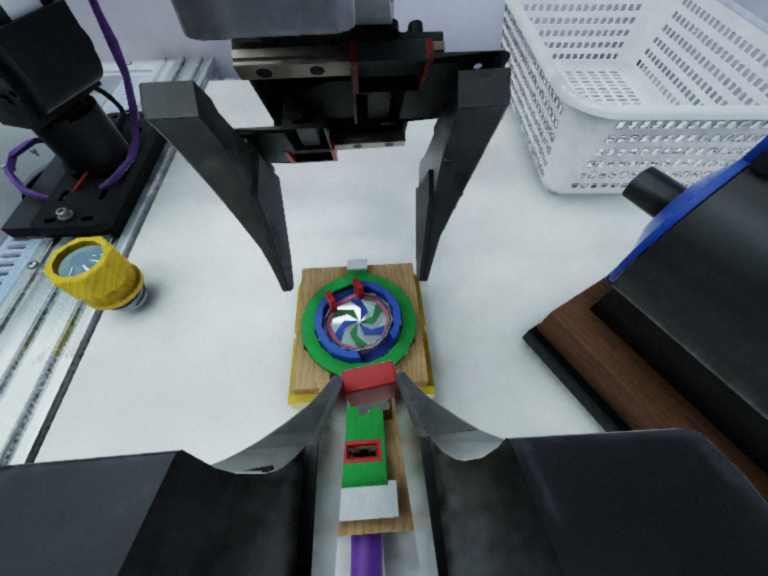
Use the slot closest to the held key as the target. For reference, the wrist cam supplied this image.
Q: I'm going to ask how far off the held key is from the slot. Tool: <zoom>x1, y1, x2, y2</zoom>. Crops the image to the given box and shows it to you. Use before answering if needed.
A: <zoom>310, 370, 430, 490</zoom>
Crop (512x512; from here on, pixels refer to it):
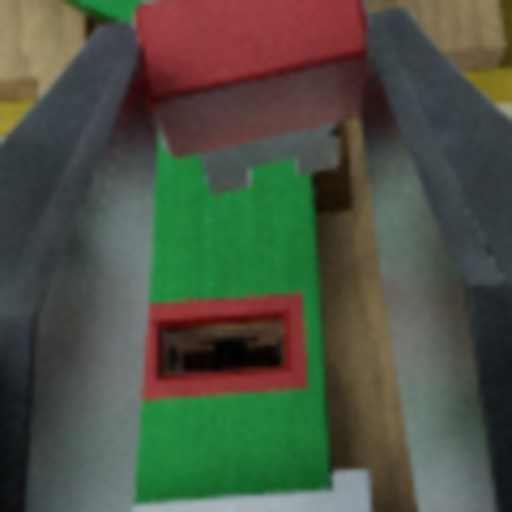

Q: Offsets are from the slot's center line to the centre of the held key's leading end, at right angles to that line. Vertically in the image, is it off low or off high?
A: High

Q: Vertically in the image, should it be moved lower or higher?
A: Lower

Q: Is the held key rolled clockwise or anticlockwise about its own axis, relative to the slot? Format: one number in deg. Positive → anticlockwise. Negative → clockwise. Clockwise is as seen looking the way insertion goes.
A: 9

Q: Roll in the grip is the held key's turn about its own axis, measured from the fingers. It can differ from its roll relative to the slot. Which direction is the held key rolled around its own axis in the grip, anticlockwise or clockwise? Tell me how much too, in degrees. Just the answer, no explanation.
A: Anticlockwise, 10 degrees

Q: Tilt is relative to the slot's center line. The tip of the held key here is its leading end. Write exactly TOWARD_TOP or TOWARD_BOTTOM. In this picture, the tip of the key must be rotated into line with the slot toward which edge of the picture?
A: TOWARD_TOP
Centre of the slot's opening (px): [222, 345]
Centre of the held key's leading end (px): [272, 169]
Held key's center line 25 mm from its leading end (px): [264, 110]
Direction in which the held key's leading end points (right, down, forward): [0.01, 0.57, 0.82]

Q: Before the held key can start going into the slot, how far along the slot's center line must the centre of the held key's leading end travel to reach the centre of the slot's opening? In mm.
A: Unclear from nearly end-on: probably 21 to 44 mm. A side view would settle it.
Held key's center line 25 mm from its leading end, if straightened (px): [266, 120]
